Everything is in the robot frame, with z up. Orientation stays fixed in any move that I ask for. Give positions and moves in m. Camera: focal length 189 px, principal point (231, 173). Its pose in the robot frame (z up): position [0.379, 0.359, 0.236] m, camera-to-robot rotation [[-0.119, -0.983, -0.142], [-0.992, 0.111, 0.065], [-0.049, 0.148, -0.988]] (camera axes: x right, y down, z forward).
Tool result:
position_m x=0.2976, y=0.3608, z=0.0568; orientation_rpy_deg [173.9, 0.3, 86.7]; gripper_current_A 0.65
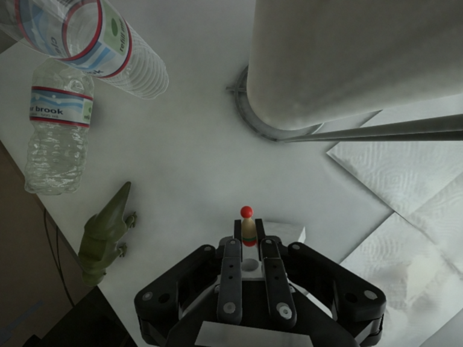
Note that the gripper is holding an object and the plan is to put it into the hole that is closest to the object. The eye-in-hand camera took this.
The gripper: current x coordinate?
0.2976 m

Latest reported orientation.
[173.9, 0.3, 86.7]

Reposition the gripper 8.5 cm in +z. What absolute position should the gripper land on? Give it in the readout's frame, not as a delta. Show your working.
Now at x=0.2976, y=0.3608, z=0.0568
Move by x=0.0000, y=0.0000, z=0.0850
x: 0.2976 + 0.0000 = 0.2976
y: 0.3608 + 0.0000 = 0.3608
z: 0.0568 + 0.0850 = 0.1418
So: x=0.2976, y=0.3608, z=0.1418
